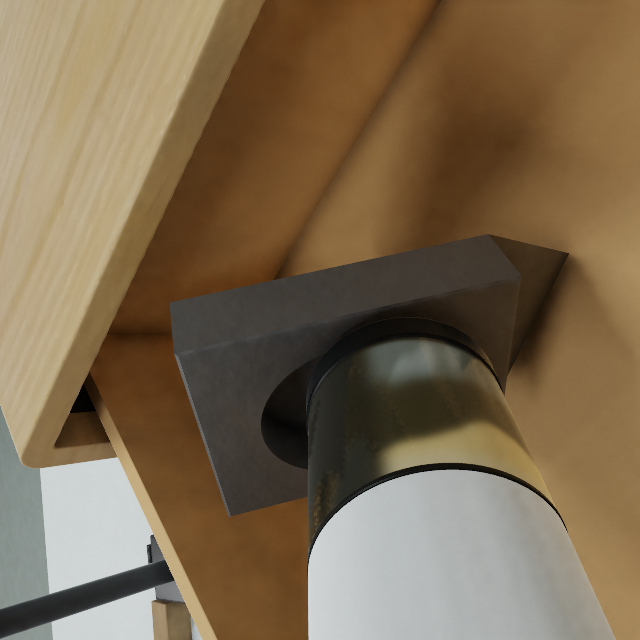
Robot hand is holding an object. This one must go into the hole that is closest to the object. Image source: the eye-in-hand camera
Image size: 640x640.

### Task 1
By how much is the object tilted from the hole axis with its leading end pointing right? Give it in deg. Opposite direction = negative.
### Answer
8
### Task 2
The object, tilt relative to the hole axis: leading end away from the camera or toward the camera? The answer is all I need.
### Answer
Away
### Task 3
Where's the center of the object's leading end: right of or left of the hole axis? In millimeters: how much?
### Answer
Right, 17.5 mm
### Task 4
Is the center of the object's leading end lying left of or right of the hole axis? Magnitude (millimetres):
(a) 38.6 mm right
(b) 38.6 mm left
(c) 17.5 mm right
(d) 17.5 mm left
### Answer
c
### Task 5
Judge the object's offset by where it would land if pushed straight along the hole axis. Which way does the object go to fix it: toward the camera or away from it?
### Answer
Away from the camera, 9.6 mm.
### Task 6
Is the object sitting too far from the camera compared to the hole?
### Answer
No
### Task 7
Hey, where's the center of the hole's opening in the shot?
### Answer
(349,412)
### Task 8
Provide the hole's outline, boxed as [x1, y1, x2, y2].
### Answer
[261, 344, 434, 470]
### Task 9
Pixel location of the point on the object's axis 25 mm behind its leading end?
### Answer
(411,449)
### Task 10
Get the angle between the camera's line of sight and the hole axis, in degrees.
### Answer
50°
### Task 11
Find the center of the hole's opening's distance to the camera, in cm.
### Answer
22.6 cm
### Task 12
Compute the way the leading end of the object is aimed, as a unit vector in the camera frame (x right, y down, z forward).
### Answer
[-0.01, -0.46, 0.89]
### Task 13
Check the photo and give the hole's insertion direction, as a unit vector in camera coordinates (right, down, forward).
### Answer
[-0.23, -0.62, 0.75]
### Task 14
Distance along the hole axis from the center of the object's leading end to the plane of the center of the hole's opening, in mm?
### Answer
10.9 mm
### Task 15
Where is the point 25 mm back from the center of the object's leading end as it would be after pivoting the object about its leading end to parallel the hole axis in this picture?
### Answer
(428,460)
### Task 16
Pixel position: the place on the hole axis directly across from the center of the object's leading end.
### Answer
(358,436)
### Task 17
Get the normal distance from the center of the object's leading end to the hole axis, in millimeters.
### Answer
19.9 mm
